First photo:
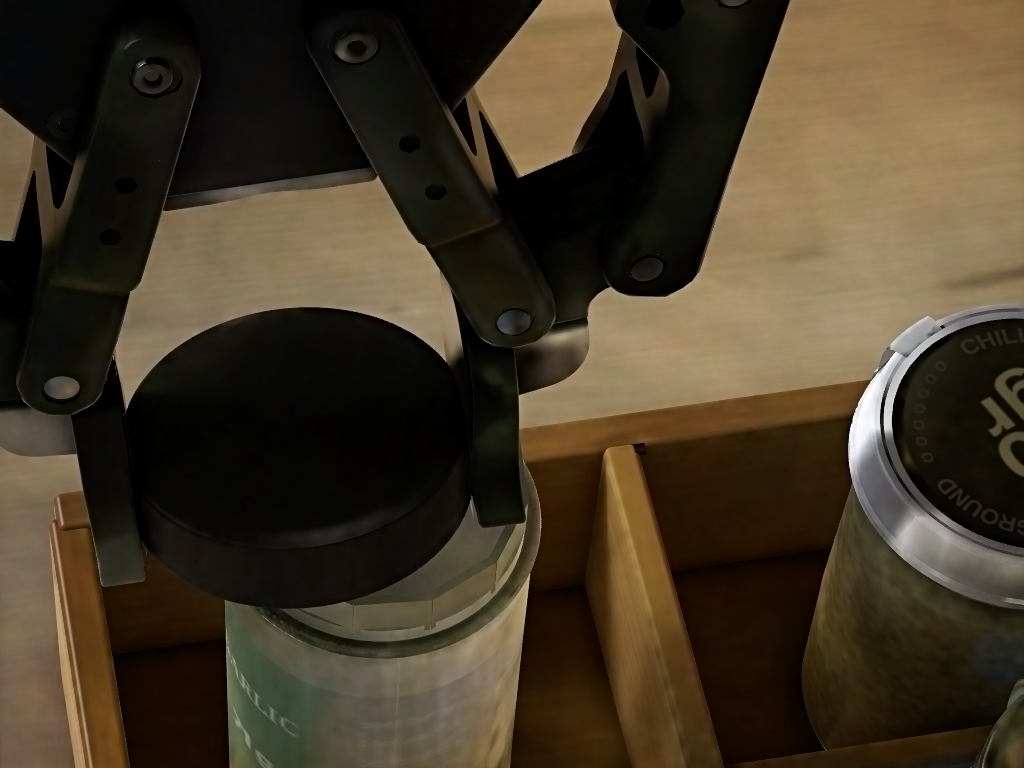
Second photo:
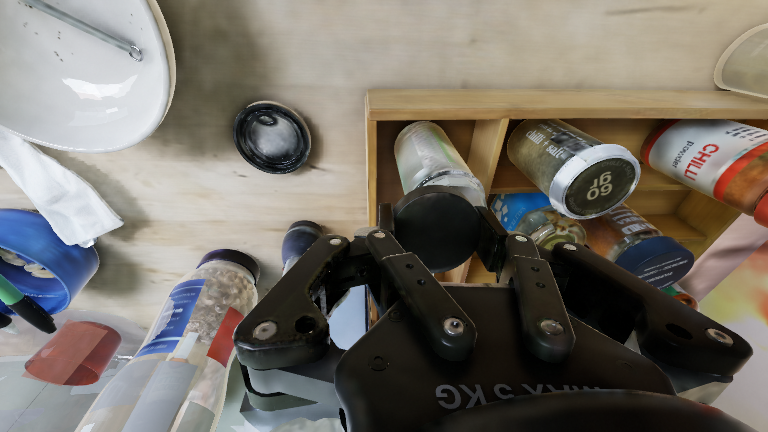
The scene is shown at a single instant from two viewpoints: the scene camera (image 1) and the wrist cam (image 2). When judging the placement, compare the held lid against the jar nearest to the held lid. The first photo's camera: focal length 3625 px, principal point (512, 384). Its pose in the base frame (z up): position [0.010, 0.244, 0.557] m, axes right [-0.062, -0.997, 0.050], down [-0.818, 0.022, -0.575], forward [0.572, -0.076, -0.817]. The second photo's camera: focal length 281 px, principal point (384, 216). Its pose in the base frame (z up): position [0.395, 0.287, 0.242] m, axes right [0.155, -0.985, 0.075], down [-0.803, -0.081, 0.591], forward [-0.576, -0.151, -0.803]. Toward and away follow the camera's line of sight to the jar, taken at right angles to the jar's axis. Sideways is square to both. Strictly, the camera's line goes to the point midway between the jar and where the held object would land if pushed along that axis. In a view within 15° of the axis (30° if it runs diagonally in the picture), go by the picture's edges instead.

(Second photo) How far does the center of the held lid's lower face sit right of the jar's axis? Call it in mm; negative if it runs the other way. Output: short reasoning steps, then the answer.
Leading end at (432, 225), jar at (450, 215)
Gap along the axis ≈ 6.0 mm
Pushed straight on, it lands at (429, 219)
Its miss has a component of 20.8 px left
Scale that way ≈ 1.71 px/mm
Offset = 20.8 / 1.71 = 12.2 mm
Answer: -12.2
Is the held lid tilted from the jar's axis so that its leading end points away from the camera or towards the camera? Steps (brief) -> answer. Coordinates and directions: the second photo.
If it were straight, the held lid would be seen about 41° from end-on
It's seen about 29° from end-on
Its back end leans 41 - 29 = 12° towards the camera, so its leading end points away from the camera
Answer: away
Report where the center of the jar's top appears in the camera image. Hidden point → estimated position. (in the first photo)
(380, 478)
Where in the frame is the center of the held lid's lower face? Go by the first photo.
(301, 482)
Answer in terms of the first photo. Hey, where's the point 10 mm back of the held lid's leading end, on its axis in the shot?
(296, 433)
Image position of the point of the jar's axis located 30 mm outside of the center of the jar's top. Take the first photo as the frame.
(384, 360)
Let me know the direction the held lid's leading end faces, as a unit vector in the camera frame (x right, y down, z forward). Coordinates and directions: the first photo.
[0.04, 0.72, 0.69]
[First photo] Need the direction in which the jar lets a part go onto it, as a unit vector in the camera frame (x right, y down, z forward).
[-0.05, 0.58, 0.82]
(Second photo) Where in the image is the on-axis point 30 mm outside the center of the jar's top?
(466, 250)
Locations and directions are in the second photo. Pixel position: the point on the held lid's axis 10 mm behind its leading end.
(435, 234)
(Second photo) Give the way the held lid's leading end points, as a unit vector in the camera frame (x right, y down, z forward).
[-0.03, -0.41, 0.91]
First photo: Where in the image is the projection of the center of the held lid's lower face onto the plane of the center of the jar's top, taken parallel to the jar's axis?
(301, 504)
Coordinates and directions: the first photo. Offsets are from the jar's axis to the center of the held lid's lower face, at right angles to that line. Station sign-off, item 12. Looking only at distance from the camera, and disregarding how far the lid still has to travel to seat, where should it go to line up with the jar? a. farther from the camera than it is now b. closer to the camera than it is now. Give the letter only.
a
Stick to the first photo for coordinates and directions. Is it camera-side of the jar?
Yes.
